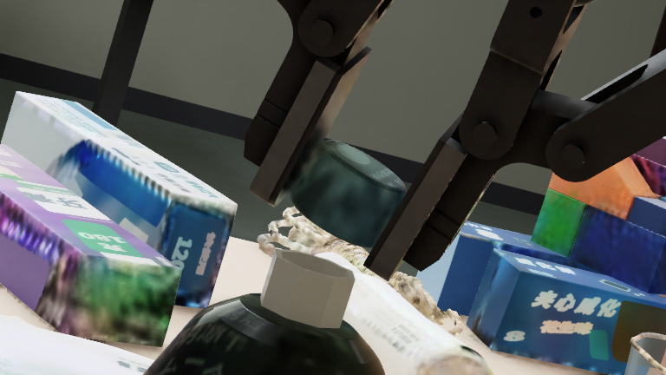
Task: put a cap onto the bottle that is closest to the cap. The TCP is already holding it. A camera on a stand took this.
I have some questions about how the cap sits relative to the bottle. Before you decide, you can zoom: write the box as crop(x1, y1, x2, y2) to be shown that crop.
crop(210, 120, 400, 310)
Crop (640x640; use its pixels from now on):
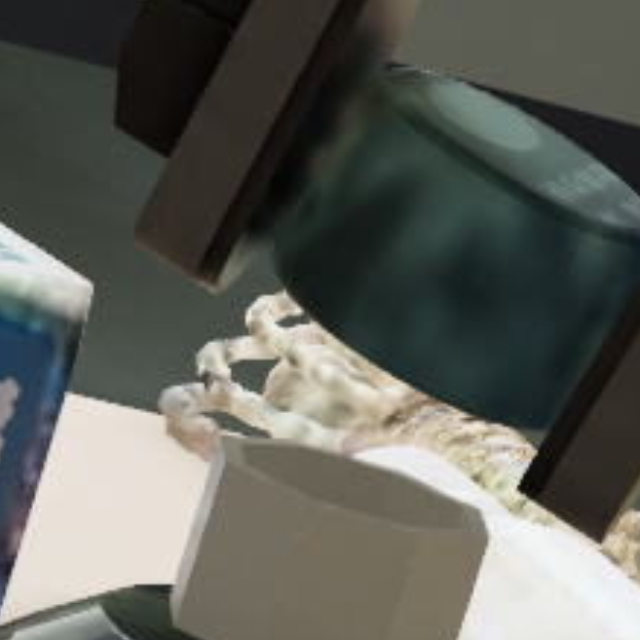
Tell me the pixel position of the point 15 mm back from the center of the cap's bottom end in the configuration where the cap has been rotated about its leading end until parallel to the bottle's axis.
[479, 133]
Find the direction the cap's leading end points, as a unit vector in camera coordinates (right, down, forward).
[-0.49, 0.84, 0.22]
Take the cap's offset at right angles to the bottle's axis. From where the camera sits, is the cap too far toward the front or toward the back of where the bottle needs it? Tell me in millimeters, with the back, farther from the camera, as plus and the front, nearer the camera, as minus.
+6.5 mm
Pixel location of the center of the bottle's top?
[355, 485]
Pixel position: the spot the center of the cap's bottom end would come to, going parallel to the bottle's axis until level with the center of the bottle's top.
[371, 470]
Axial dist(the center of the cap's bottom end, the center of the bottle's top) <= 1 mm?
no
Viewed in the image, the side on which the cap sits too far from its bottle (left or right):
Right
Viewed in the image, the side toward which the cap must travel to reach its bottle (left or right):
Left
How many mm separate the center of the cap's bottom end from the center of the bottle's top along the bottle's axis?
9.3 mm
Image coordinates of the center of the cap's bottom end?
[412, 342]
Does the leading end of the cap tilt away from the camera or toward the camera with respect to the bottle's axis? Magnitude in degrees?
away, 4 degrees
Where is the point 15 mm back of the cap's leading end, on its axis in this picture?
[522, 155]
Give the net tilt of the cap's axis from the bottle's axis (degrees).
13 degrees
